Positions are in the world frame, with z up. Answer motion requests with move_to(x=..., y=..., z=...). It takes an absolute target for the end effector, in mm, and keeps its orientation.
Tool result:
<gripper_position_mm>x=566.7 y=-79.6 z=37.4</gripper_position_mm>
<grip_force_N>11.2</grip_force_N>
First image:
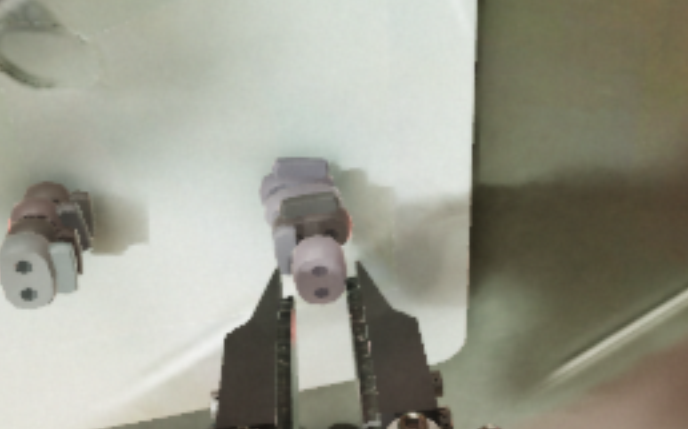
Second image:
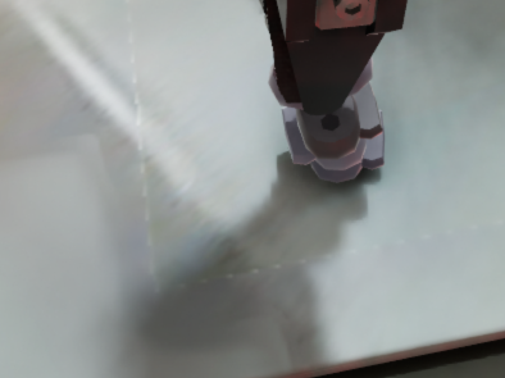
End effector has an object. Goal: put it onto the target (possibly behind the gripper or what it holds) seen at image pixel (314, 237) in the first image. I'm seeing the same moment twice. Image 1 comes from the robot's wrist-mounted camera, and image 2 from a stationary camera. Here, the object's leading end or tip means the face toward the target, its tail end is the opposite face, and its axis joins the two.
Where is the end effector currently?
x=566.7 y=-79.6 z=37.4

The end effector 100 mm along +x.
move_to(x=666.7, y=-79.6, z=37.4)

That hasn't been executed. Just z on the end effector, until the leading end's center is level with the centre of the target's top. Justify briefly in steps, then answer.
Now at x=566.7 y=-79.6 z=37.4
Move by x=0.0 y=0.0 z=-8.8
x: 566.7 + 0.0 = 566.7
y: -79.6 + 0.0 = -79.6
z: 37.4 - 8.8 = 28.6
Answer: move_to(x=566.7, y=-79.6, z=28.6)
